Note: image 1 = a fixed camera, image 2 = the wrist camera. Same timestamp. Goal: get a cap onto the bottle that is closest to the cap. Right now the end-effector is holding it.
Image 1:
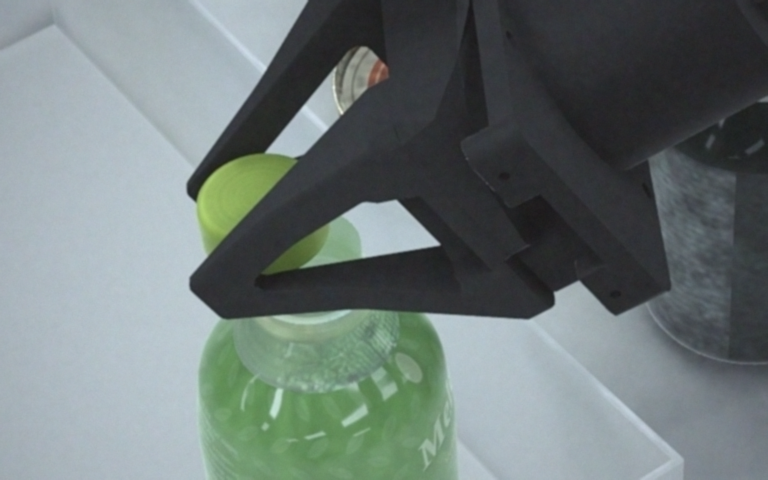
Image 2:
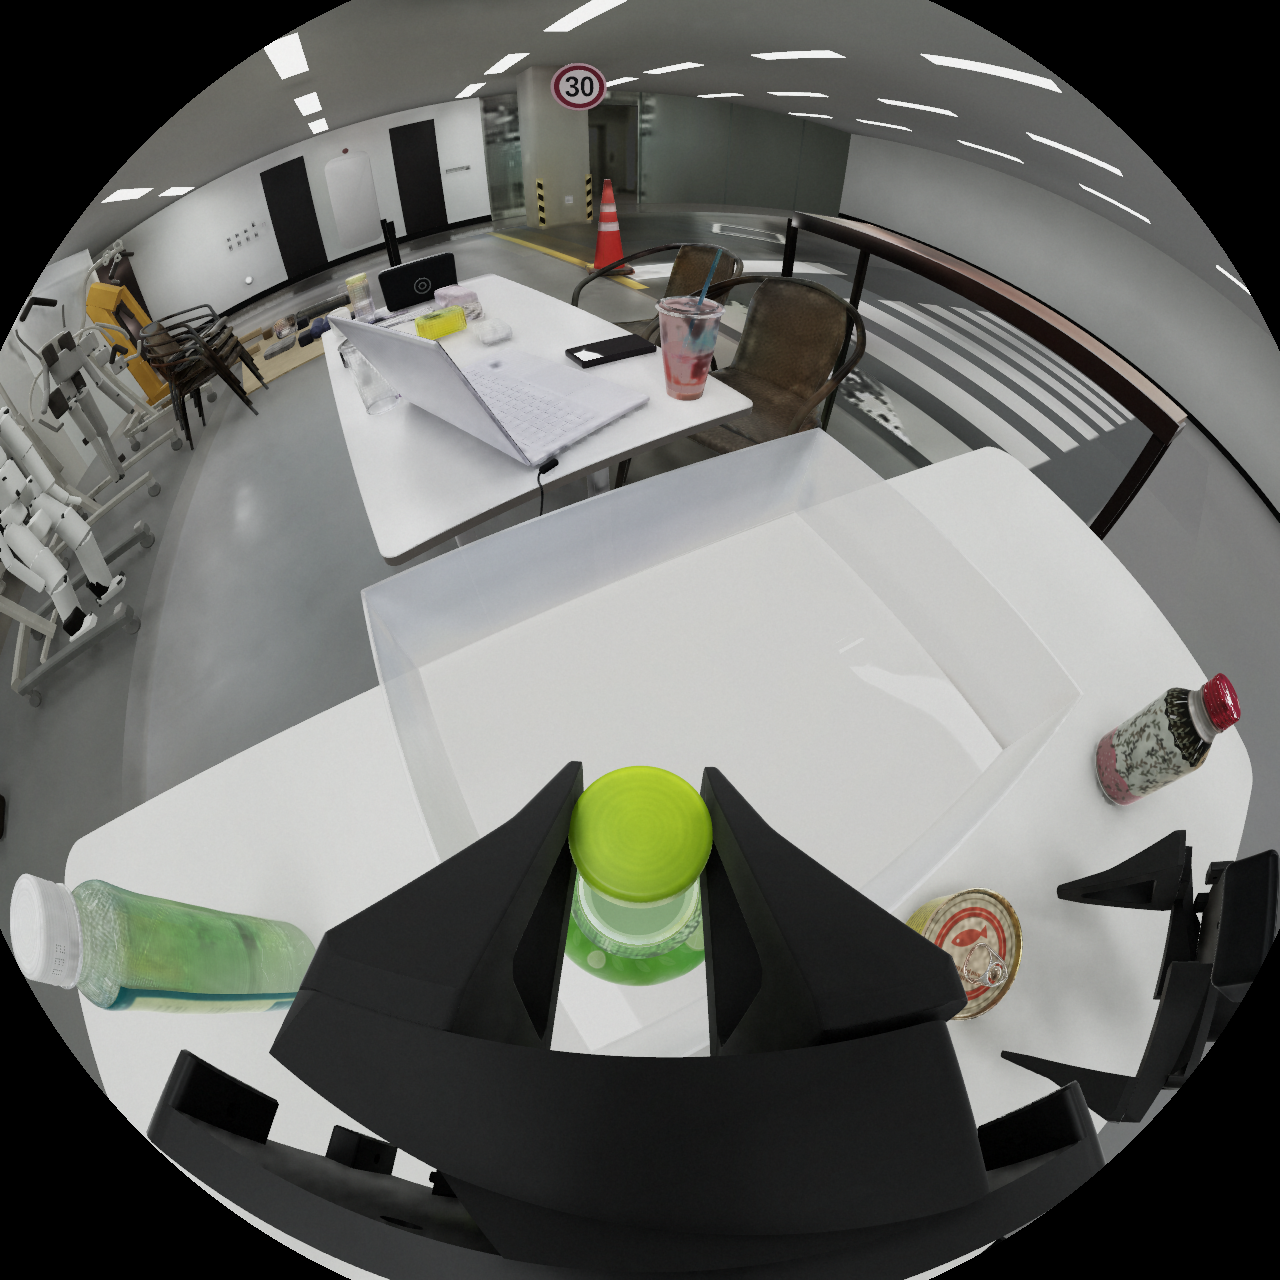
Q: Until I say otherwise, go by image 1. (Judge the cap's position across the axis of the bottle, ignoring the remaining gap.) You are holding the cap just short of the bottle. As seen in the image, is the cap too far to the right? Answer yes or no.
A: No
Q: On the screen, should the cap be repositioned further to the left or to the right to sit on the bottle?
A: It should be repositioned further to the right.
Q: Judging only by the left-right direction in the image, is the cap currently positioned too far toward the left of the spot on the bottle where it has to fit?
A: Yes
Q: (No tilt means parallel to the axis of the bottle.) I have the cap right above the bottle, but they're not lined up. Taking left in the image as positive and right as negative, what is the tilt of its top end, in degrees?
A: 3°
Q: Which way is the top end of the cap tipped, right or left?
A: It's tipped left.
